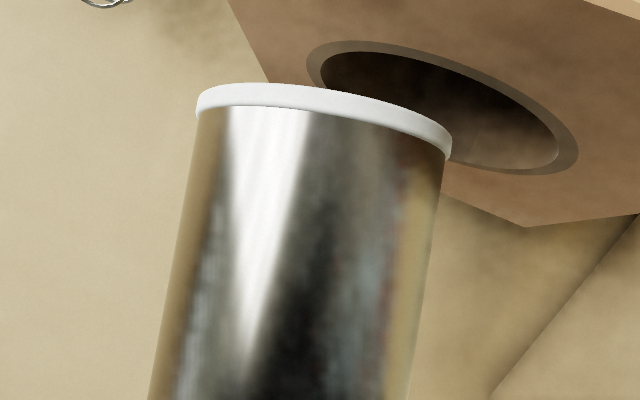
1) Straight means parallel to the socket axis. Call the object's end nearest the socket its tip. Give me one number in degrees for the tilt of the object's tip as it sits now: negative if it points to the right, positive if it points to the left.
+14°
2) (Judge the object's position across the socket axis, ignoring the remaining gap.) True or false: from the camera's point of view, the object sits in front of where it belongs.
True
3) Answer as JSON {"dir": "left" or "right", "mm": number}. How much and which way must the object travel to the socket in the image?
{"dir": "right", "mm": 12.9}
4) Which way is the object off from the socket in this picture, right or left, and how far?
Left, 12.9 mm
